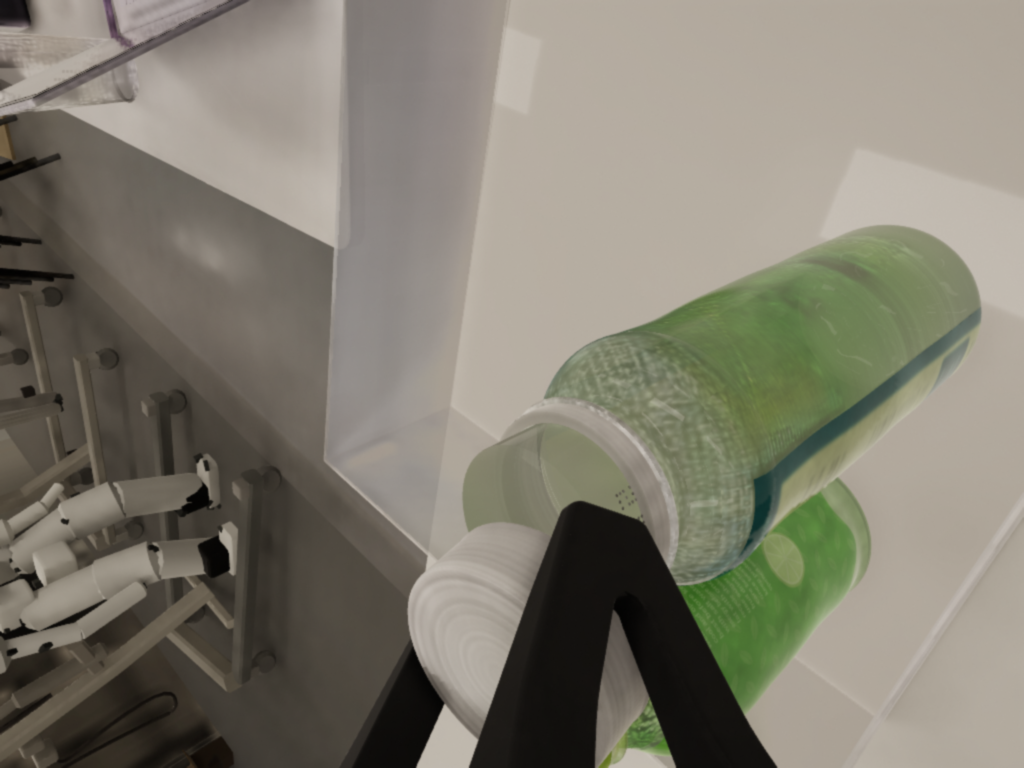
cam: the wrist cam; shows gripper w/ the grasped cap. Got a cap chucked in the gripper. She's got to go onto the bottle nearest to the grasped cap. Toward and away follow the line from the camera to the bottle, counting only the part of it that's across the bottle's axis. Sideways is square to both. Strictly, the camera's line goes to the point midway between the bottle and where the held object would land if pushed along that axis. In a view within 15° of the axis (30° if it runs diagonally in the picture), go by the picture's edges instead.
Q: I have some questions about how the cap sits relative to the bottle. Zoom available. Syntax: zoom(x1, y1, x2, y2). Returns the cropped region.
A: zoom(370, 298, 840, 768)
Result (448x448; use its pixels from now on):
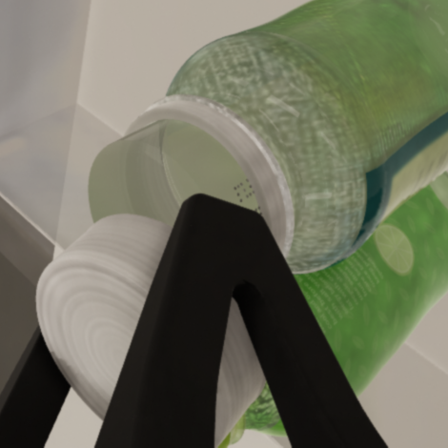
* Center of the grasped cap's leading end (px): (166, 313)
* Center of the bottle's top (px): (150, 226)
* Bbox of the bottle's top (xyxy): [88, 139, 224, 310]
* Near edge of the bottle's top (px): (199, 187)
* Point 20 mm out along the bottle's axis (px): (70, 276)
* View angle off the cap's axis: 55°
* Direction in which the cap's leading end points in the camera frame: [0.61, -0.38, 0.70]
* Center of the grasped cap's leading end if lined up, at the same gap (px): (120, 245)

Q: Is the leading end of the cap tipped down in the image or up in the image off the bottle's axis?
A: Up

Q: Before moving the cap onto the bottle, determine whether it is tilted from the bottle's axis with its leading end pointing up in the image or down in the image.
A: Up

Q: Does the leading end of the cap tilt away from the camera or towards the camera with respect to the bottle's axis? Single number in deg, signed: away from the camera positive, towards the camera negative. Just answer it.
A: 1

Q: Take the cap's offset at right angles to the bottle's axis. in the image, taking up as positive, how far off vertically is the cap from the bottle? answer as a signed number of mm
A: -14.3 mm

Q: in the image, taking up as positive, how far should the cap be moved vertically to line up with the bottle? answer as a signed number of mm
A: +14.3 mm
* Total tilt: 7°
